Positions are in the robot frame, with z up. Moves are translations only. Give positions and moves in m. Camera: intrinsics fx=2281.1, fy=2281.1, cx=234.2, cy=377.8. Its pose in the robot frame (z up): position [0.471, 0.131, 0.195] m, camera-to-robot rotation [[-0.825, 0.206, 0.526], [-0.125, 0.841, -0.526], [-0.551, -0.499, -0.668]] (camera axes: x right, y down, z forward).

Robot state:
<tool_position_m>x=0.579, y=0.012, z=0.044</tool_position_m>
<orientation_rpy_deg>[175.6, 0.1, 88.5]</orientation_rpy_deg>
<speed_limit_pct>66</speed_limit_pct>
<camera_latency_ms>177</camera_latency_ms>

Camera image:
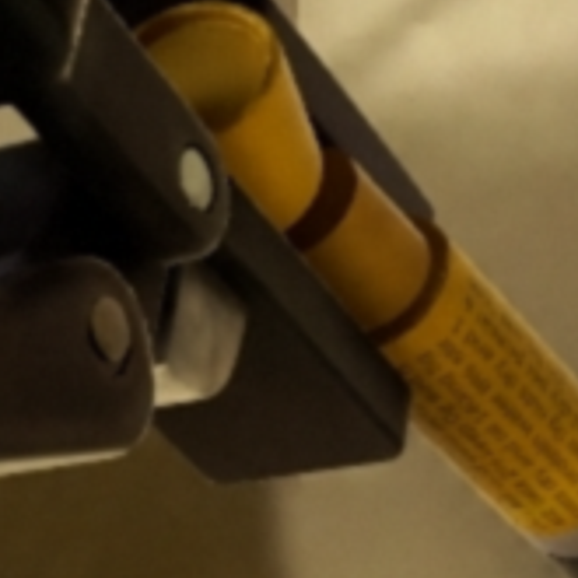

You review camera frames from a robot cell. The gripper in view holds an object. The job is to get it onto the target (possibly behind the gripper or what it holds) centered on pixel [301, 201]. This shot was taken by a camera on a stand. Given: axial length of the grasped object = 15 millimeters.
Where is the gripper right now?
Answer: x=0.579, y=0.012, z=0.044

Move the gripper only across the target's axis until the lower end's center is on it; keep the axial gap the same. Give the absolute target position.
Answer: x=0.576, y=0.012, z=0.044
